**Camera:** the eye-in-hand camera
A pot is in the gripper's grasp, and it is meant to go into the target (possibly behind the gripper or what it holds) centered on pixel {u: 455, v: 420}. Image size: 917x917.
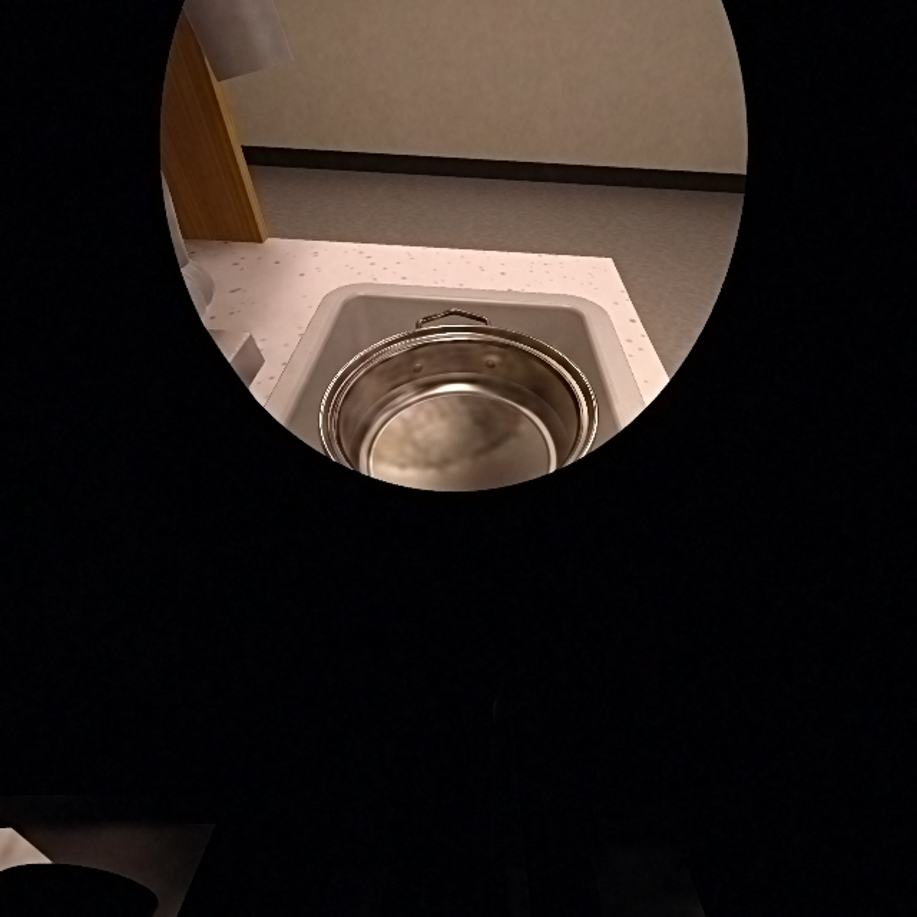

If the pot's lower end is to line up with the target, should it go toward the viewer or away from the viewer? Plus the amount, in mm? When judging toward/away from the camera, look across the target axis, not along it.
23.6 mm away
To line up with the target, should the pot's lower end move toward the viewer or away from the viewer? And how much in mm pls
23.6 mm away
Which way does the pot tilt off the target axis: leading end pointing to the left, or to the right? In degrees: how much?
3° right
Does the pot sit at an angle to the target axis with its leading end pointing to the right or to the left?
Right
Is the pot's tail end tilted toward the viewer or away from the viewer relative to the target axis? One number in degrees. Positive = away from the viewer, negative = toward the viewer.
0
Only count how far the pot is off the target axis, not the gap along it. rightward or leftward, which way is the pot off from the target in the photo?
rightward
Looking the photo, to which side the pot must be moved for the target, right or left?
Left
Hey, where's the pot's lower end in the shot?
[459, 453]
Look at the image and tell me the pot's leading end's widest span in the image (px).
197
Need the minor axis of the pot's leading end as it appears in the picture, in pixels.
149
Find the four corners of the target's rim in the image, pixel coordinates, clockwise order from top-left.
[344, 290], [583, 303], [727, 738], [142, 706]
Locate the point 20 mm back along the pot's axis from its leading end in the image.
[458, 418]
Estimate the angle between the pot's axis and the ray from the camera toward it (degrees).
41
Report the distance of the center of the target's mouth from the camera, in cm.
18.6 cm
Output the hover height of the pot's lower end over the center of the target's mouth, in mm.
3.7
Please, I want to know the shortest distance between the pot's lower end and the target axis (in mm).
23.7
